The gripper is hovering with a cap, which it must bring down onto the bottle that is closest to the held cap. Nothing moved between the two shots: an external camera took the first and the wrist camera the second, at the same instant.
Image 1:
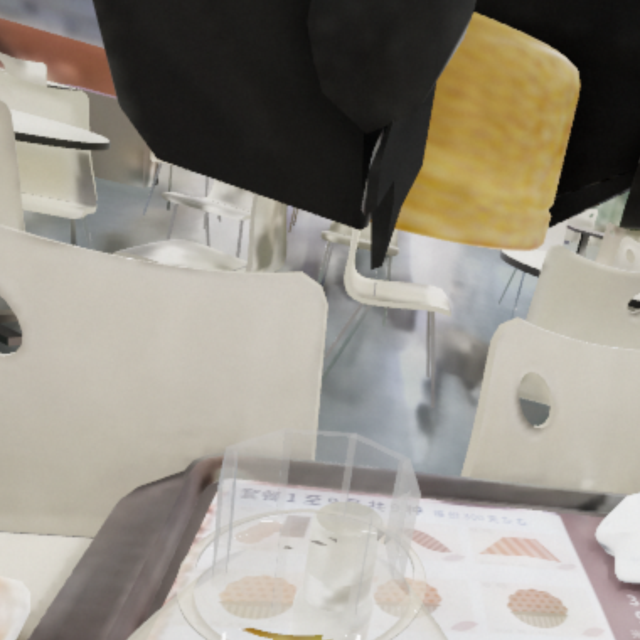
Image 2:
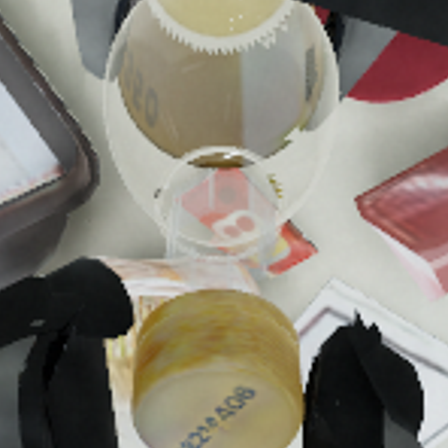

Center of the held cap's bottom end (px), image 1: [406, 209]
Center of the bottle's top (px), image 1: [325, 470]
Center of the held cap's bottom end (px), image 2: [217, 349]
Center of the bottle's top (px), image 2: [220, 252]
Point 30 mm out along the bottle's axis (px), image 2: [218, 356]
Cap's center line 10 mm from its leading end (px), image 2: [217, 391]
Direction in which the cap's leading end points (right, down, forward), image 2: [0.01, -0.76, 0.65]
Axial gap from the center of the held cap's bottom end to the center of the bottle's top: 32.5 mm
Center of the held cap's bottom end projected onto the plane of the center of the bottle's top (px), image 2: [219, 235]
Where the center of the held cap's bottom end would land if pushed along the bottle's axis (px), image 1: [359, 481]
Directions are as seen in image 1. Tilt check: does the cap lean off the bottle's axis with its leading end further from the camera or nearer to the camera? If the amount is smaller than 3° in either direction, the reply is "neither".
neither
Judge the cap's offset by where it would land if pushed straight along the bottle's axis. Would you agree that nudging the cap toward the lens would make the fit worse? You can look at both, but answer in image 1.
Yes
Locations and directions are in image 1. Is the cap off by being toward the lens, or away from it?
Toward the lens, 1.6 mm.
